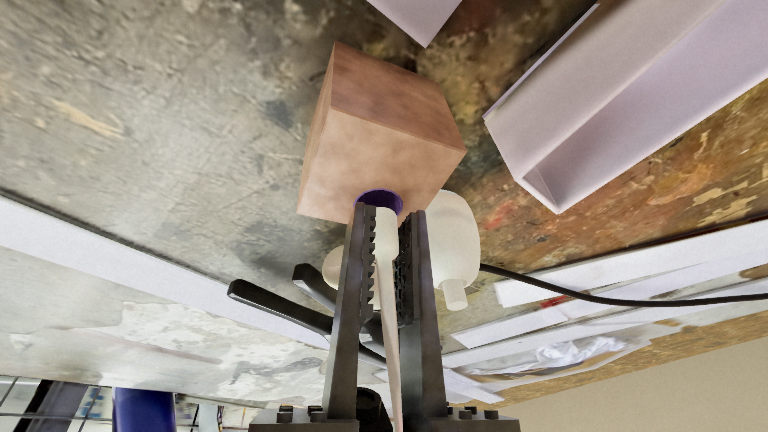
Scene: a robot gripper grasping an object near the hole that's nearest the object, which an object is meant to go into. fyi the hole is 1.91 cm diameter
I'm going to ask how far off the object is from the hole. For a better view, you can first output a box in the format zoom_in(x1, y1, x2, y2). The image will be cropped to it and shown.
zoom_in(270, 120, 500, 350)
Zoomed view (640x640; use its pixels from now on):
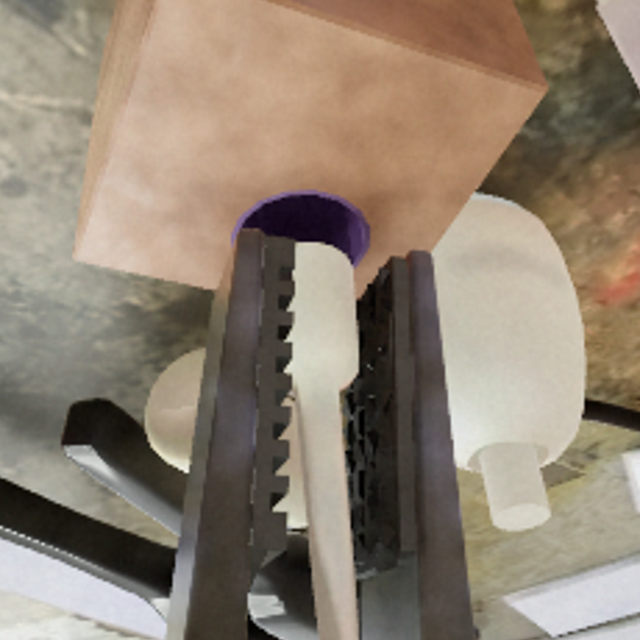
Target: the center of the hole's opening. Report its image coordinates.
(301, 241)
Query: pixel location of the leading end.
(304, 276)
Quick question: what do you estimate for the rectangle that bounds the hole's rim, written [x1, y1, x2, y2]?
[237, 194, 364, 284]
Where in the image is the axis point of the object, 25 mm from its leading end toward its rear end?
(317, 417)
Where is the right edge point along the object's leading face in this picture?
(353, 271)
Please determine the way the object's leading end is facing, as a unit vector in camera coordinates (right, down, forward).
[-0.08, -0.72, 0.68]
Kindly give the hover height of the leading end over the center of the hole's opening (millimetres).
5.2
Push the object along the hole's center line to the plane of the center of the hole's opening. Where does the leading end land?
(302, 250)
